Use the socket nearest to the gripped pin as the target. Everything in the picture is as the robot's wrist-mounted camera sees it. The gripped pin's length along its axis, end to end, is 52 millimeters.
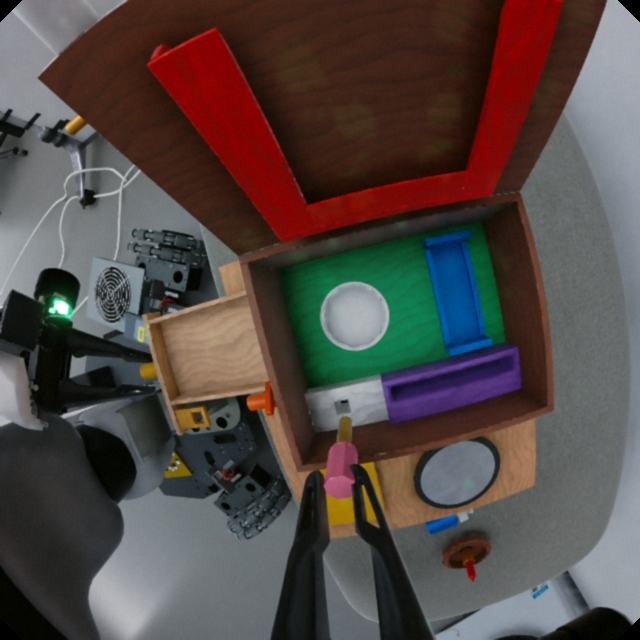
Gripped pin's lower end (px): [345, 418]
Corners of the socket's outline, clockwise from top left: [334, 402], [348, 399], [351, 412], [337, 415]
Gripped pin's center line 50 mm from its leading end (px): [340, 484]
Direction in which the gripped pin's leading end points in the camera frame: [0.11, -0.19, 0.98]
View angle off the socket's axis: 22°
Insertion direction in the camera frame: [0.15, -0.10, 0.98]
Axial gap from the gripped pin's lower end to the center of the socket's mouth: 20 mm
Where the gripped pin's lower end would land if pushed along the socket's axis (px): [348, 404]
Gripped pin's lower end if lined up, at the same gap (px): [340, 422]
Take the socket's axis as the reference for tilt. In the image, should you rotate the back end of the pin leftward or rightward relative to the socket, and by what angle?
Leftward, 3°
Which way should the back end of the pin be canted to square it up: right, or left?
It should be canted left.
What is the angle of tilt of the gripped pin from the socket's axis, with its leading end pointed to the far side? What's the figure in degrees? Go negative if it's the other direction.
-5
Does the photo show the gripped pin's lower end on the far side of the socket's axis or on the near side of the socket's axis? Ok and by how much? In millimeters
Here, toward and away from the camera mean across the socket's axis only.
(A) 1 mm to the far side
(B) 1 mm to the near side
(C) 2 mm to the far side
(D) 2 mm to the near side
D
